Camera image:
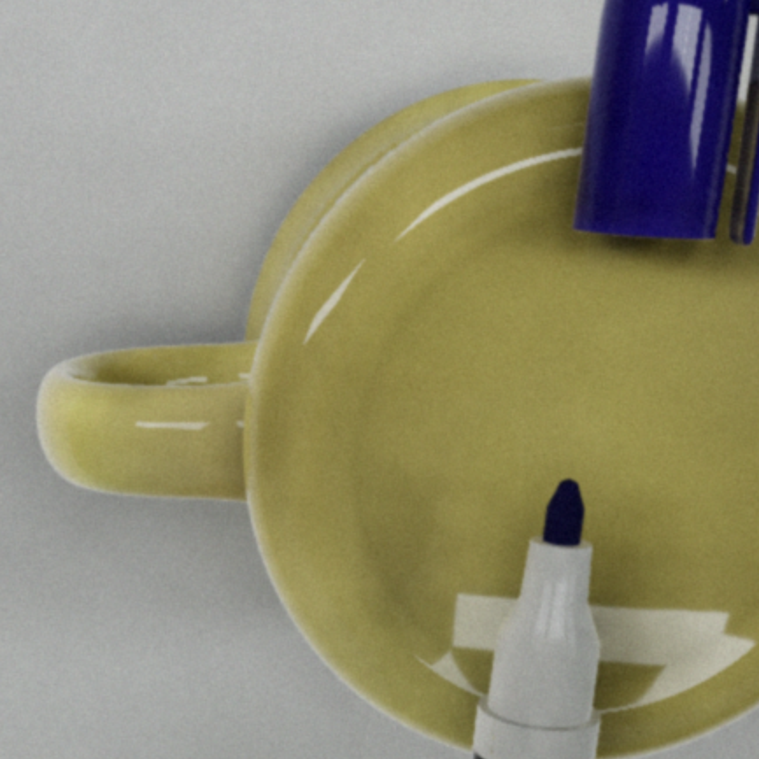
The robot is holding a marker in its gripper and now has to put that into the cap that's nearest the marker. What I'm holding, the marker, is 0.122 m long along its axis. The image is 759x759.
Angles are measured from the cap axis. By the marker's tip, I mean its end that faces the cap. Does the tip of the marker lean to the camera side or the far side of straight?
It leans to the far side, by 3°.
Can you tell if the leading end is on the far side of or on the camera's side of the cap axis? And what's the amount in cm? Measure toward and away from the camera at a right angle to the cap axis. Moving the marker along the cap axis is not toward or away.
Can't tell exactly from this view: probably between 1.90 cm to the camera's side and 0.30 cm to the far side. A closer look or another angle would help.
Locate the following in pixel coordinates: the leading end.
(569,478)
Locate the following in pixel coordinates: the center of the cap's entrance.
(642,235)
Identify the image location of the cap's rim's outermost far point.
(641,233)
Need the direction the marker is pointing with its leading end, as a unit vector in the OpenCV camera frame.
[0.07, -0.94, -0.34]
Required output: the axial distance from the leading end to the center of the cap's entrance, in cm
2.65
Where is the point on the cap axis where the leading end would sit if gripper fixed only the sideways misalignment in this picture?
(607,470)
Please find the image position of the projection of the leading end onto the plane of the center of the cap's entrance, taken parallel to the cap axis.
(602,234)
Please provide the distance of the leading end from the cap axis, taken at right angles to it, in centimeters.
0.79
